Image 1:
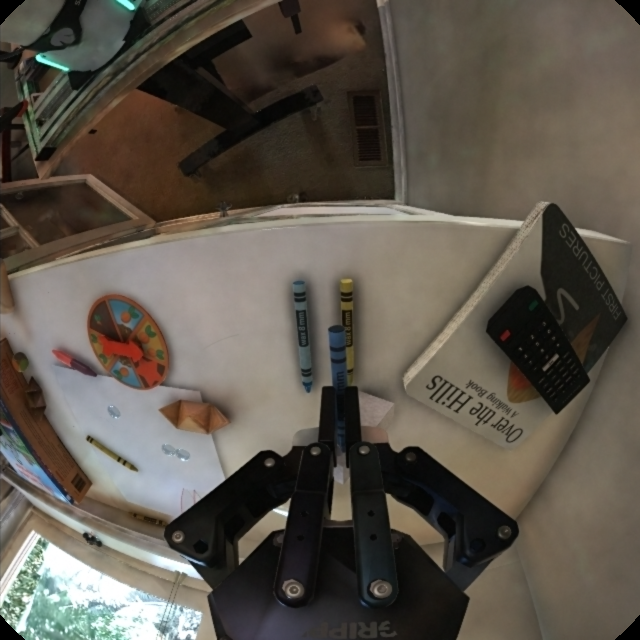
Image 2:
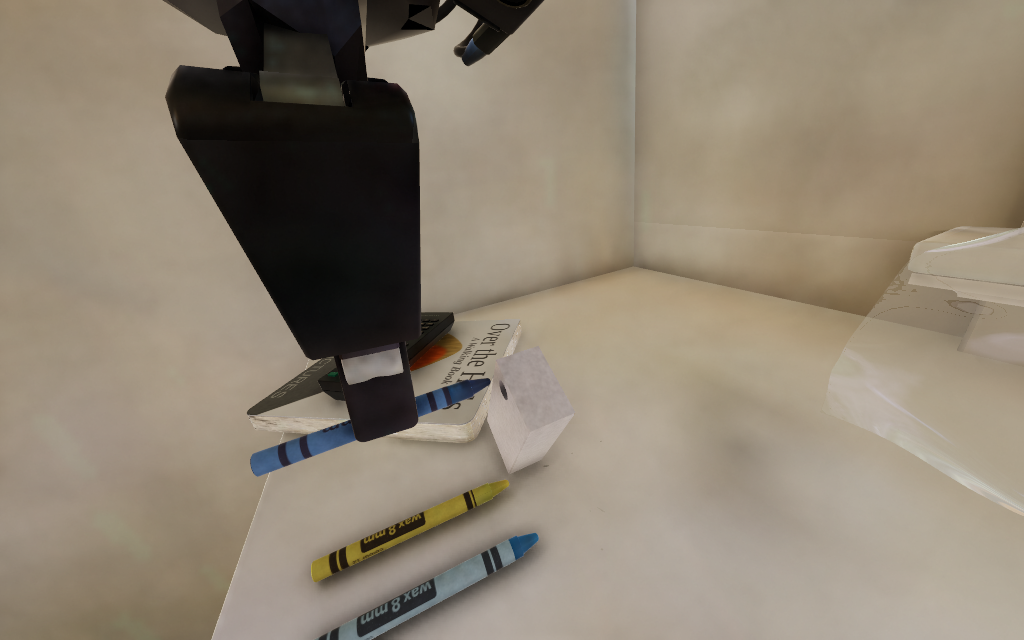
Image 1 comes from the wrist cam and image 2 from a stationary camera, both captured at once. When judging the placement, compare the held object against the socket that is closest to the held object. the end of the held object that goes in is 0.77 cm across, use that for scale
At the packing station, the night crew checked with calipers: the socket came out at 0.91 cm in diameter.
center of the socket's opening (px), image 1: x=337, y=451
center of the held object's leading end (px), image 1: x=343, y=451
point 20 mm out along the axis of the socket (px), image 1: x=336, y=429
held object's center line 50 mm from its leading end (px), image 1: x=340, y=390
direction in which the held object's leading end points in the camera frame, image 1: [0.08, 0.91, 0.41]
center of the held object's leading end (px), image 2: x=490, y=380
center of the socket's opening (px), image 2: x=503, y=390
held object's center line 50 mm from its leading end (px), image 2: x=367, y=424
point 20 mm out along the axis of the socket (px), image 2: x=458, y=406
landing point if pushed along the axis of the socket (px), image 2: x=498, y=377
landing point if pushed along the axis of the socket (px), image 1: x=343, y=455
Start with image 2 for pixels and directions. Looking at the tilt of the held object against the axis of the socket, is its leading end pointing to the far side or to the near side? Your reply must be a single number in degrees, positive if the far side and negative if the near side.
1
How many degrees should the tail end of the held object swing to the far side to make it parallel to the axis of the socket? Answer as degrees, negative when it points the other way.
1
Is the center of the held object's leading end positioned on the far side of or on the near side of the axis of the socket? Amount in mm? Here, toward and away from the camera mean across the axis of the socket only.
far side, 1.0 mm
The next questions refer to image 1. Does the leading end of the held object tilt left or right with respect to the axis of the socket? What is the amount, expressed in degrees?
right, 1 degree
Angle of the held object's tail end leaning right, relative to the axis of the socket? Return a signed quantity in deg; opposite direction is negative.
-1
